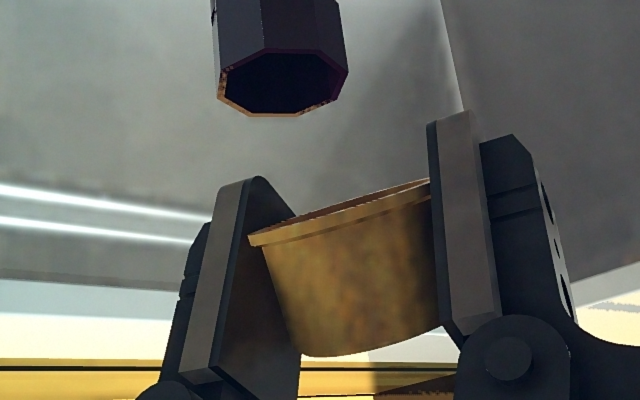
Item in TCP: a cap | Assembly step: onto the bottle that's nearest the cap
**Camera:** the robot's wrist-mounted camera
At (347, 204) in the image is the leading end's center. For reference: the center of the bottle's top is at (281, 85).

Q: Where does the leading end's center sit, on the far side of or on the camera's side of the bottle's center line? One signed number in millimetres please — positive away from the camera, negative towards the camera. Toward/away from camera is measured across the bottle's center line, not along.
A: -13.5

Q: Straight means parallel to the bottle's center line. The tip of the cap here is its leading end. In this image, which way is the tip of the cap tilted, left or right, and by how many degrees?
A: Left, 10.3 degrees

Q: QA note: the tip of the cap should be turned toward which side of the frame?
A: Right

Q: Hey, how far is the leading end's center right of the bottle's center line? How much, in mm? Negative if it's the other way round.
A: 8.9

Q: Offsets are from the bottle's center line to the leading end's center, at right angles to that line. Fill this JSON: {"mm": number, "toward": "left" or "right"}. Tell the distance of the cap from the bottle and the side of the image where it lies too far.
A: {"mm": 8.9, "toward": "right"}

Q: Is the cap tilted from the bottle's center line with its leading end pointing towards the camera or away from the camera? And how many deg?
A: towards, 23.4°

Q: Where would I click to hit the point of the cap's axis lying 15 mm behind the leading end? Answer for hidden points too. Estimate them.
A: (375, 294)

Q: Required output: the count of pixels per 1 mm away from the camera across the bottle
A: 2.8

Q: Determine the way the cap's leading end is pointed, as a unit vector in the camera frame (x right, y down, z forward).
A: [-0.29, -0.96, -0.02]

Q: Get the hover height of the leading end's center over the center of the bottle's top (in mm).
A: 31.3 mm

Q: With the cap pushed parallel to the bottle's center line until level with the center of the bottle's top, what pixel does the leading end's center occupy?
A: (325, 39)
